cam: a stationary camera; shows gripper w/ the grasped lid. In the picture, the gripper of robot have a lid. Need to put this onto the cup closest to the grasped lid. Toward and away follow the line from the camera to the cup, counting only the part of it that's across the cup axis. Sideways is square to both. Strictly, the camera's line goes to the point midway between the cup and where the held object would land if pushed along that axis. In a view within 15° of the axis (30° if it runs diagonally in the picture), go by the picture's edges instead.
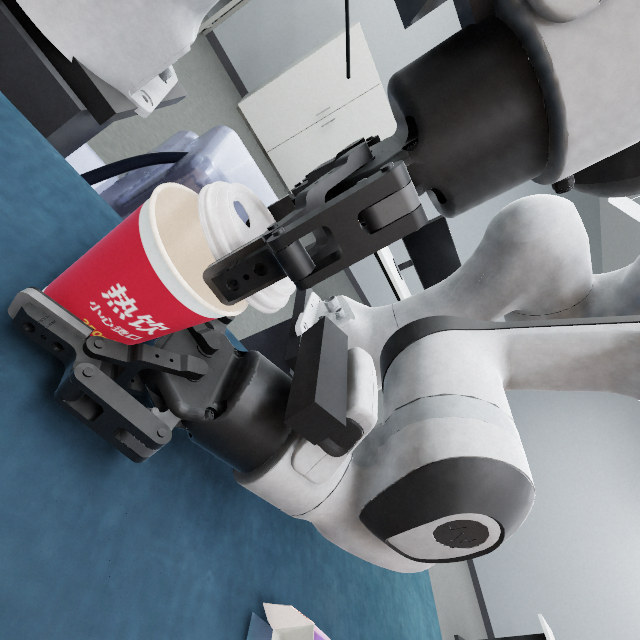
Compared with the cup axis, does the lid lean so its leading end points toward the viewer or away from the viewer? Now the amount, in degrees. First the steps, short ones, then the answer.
If it were straight, the lid would be seen about 67° from end-on
It's seen about 67° from end-on
Its back end leans 67 - 67 = 0°
Answer: 0°
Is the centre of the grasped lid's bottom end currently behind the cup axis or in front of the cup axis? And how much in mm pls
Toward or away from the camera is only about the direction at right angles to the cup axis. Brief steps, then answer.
Leading end at (246, 250), cup at (209, 249)
Gap along the axis ≈ 11.1 mm
Pushed straight on, it lands at (231, 257)
Its miss has a component of 14.5 px away from the viewer
Scale that way ≈ 0.78 px/mm
Offset = 14.5 / 0.78 = 18.6 mm
Answer: Behind, 18.6 mm
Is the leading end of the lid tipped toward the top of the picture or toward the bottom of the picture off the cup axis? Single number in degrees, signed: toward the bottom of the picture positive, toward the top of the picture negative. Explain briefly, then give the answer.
Leading end at (246, 250)
10 mm back along its center line: (259, 242)
If it were straight, that would be at (259, 242)
The difference has a component of 0.1 px toward the bottom of the picture
At about 1.74 px/mm, that's 0.1 / 1.74 = 0.1 mm
Its back end leans asin(0.1 / 10) = 1° that way, so its leading end points toward the top of the picture
Answer: -1
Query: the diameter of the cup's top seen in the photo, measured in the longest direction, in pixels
151 px
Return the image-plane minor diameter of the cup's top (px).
69 px
